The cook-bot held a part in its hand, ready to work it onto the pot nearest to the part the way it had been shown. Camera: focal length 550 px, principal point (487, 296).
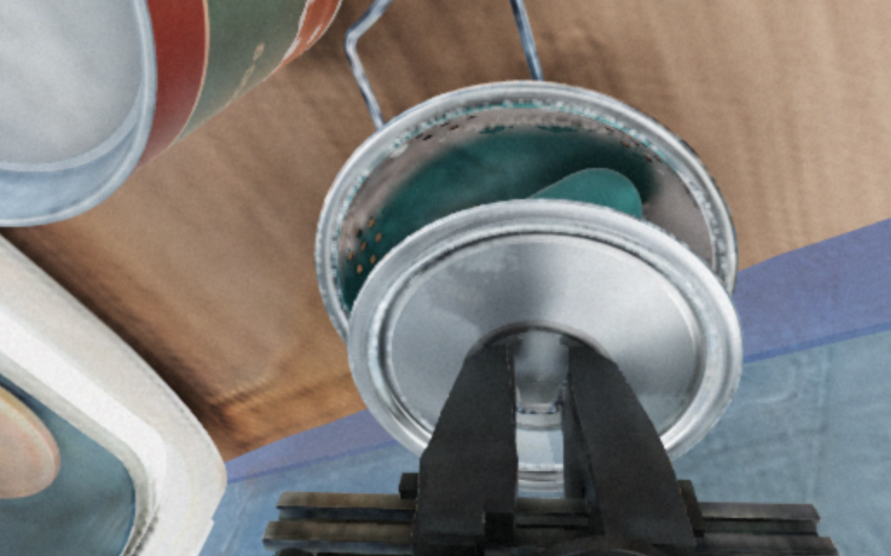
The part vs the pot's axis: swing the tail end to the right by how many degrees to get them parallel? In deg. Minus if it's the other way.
1

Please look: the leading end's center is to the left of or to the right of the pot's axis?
right

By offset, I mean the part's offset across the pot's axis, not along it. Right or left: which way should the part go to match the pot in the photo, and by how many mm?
Left, 5.2 mm

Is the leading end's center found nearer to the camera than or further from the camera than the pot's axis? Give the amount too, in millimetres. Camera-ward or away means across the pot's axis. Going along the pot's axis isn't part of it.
further, 22.3 mm

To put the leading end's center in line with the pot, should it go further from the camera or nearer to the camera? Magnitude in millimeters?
nearer, 22.3 mm
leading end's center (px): (538, 369)
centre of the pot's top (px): (519, 296)
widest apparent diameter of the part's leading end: 388 px
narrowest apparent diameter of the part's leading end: 287 px
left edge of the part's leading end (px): (353, 361)
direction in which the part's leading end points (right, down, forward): [0.09, -0.59, 0.80]
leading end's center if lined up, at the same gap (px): (519, 301)
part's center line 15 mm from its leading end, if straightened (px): (537, 412)
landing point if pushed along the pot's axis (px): (538, 364)
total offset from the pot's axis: 22.9 mm
